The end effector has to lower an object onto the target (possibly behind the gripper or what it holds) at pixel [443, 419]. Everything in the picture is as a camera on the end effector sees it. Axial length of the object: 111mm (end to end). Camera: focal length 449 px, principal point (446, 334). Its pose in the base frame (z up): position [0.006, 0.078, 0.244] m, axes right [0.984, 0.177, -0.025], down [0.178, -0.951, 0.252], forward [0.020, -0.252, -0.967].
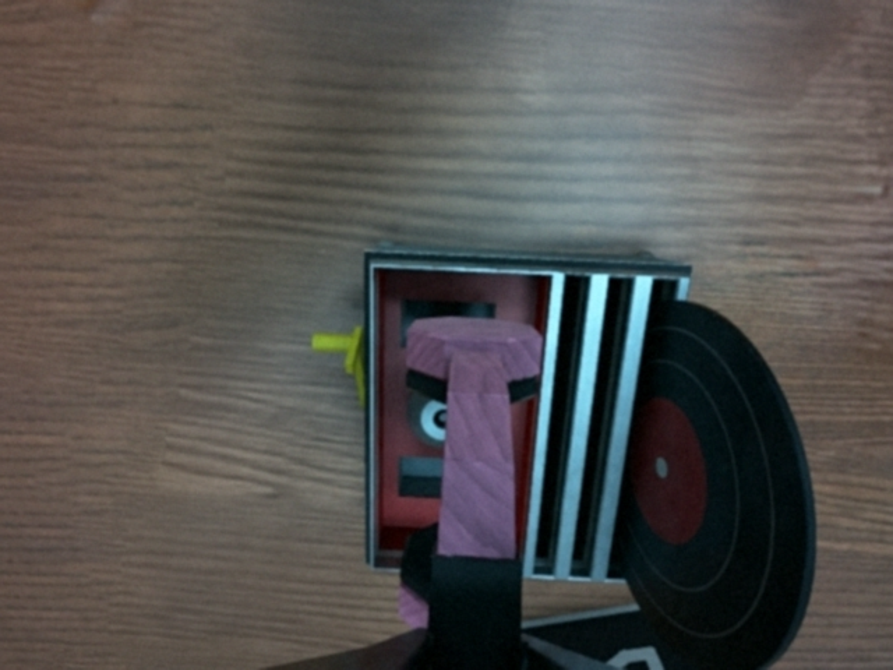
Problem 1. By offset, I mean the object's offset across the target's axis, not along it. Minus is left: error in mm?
10 mm

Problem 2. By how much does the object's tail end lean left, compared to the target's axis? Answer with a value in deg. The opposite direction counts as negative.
0.6

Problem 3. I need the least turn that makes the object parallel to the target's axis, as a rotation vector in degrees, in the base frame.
[4, 1, 0]

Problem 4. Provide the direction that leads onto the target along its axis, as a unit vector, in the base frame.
[0.00, 0.00, -1.00]

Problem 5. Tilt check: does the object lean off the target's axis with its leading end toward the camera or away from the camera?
Away

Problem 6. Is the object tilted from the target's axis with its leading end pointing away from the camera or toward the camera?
Away

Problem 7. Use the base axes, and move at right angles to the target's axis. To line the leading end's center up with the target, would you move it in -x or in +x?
-x

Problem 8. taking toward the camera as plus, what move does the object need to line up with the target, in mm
-3 mm

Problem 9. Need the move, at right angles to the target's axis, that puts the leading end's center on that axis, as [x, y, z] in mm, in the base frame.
[-9.3, -4.6, 0.0]
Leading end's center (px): (465, 446)
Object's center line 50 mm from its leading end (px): (466, 515)
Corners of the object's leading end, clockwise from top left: (445, 316), (499, 319), (483, 565), (434, 562)
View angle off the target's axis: 25.3°
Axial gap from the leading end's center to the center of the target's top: 32 mm
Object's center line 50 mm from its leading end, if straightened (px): (467, 527)
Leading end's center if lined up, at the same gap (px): (441, 452)
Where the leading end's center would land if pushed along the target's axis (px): (464, 414)
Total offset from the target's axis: 10 mm
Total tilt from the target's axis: 4.6°
